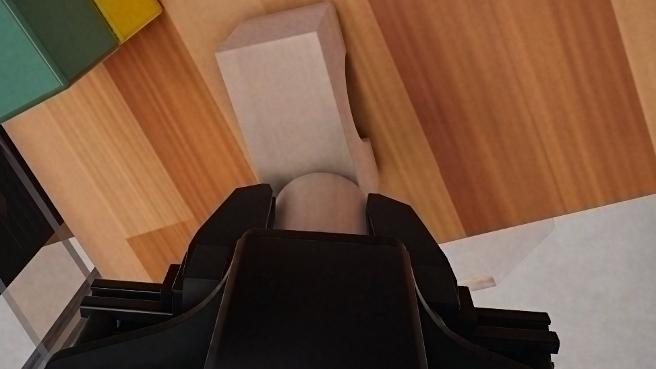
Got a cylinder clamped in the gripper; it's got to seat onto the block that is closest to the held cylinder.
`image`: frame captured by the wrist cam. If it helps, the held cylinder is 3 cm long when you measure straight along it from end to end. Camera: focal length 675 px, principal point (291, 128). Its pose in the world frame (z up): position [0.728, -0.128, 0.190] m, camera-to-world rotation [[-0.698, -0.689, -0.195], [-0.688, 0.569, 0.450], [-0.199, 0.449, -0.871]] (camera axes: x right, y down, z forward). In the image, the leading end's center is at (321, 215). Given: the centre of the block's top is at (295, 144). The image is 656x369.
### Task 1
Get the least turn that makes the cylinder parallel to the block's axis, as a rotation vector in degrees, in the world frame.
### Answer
[-8, 3, 0]
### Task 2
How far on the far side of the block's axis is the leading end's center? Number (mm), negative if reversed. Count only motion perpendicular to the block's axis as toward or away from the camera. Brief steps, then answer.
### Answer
Leading end at (321, 215), block at (295, 144)
Gap along the axis ≈ 3.7 mm
Pushed straight on, it lands at (323, 208)
Its miss has a component of 51.6 px away from the camera
Scale that way ≈ 2.98 px/mm
Offset = 51.6 / 2.98 = 17.3 mm
Final answer: +17.3
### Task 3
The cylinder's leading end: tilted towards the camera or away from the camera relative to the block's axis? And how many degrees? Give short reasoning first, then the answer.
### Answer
Leading end at (321, 215)
10 mm back along its center line: (320, 234)
If it were straight, that would be at (316, 236)
The difference has a component of 2.9 px towards the camera
At about 2.97 px/mm, that's 2.9 / 2.97 = 1.0 mm
Its rear end leans asin(1.0 / 10) = 6° that way, so its leading end points away from the camera
Final answer: 6° away
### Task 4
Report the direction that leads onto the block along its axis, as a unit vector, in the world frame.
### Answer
[0.00, 0.00, -1.00]
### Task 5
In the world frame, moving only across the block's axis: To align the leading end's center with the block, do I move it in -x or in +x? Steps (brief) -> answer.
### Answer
Move right ≈ -13.5 mm, along [-0.87, -0.49, 0.00]
Move away from the camera ≈ -17.3 mm, along [-0.49, 0.87, 0.00]
x: -13.5 × -0.87 + -17.3 × -0.49 = 20.2 mm
Final answer: +x
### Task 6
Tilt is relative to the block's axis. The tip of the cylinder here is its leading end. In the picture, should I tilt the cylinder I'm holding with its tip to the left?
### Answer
No
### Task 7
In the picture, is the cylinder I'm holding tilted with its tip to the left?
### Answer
Yes
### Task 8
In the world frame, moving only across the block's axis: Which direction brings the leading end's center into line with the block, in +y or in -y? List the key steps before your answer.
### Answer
Move right ≈ -13.5 mm, along [-0.87, -0.49, 0.00]
Move away from the camera ≈ -17.3 mm, along [-0.49, 0.87, 0.00]
y: -13.5 × -0.49 + -17.3 × 0.87 = -8.4 mm
Final answer: -y
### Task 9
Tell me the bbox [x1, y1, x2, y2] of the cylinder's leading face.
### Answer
[273, 172, 371, 257]
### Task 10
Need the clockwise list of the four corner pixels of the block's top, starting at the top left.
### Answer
(212, 52), (317, 30), (372, 228), (277, 240)
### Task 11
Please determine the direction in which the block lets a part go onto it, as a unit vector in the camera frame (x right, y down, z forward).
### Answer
[0.20, -0.45, 0.87]
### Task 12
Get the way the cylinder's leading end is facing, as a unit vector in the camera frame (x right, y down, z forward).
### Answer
[0.07, -0.40, 0.92]
